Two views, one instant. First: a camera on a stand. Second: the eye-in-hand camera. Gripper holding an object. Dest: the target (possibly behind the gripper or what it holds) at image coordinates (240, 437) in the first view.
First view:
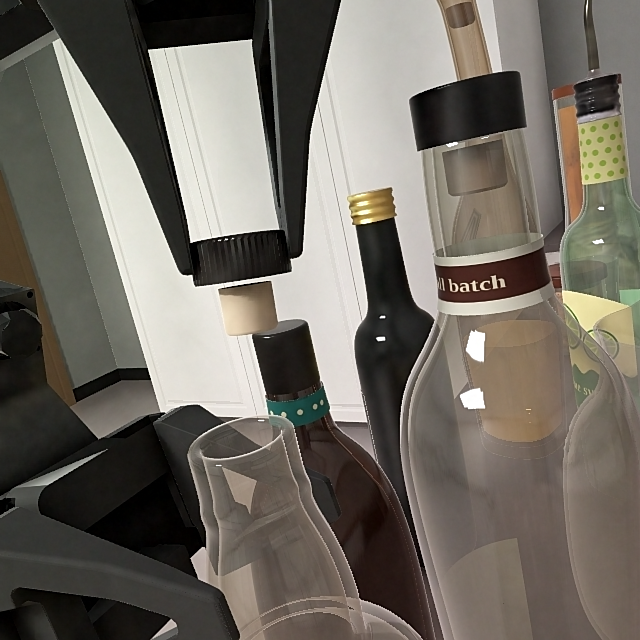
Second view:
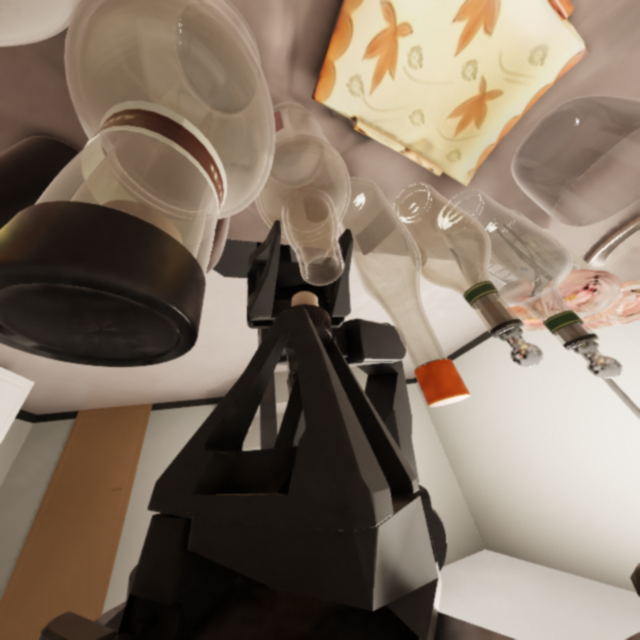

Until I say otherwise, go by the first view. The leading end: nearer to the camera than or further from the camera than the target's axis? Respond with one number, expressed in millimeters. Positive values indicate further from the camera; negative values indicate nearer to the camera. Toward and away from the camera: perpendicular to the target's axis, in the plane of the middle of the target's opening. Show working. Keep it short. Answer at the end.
The first view: leading end at (252, 331), target at (240, 437)
The second view: leading end at (304, 299), target at (322, 270)
Let g be the gap along the axis, d the offset away from the first view's camera, and s the offset to the right in the first view
s ≈ 10.5 mm
In the first view it looks 28.2 mm out along the axis: 0.93 g + 0.37 d - 0.01 s = 28.2
In the second view it looks -14.5 mm across the axis (right is positive): -0.96 d - 0.29 s = -14.5
Solving: g = 25.7 mm, d = 11.9 mm
Final answer: +11.9
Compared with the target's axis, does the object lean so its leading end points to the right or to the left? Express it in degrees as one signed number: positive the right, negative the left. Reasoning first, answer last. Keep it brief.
Leading end at (252, 331)
20 mm back along its center line: (241, 262)
If it were straight, that would be at (235, 263)
The difference has a component of 5.7 px to the right
At about 3.55 px/mm, that's 5.7 / 3.55 = 1.6 mm
Its rear end leans asin(1.6 / 20) = 5° that way, so its leading end points to the left
Final answer: -5
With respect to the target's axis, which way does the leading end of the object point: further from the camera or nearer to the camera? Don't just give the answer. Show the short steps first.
If it were straight, the object would be seen about 78° from end-on
It's seen about 84° from end-on
Its rear end leans 84 - 78 = 6° further from the camera, so its leading end points nearer to the camera
Final answer: nearer
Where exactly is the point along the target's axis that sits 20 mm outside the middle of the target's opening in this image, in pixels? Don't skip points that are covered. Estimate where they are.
(222, 370)
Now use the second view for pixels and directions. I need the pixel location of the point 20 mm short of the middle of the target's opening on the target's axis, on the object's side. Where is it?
(328, 292)
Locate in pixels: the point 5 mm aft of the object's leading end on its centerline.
(304, 305)
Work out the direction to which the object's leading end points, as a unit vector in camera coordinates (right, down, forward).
[-0.04, -0.82, 0.58]
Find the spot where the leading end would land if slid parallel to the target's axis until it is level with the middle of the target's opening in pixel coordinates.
(299, 269)
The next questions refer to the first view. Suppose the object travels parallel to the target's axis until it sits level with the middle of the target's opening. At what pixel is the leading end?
(272, 412)
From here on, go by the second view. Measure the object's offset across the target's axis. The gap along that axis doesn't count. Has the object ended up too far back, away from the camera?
No
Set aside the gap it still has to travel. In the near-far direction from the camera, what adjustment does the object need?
Move it farther from the camera.
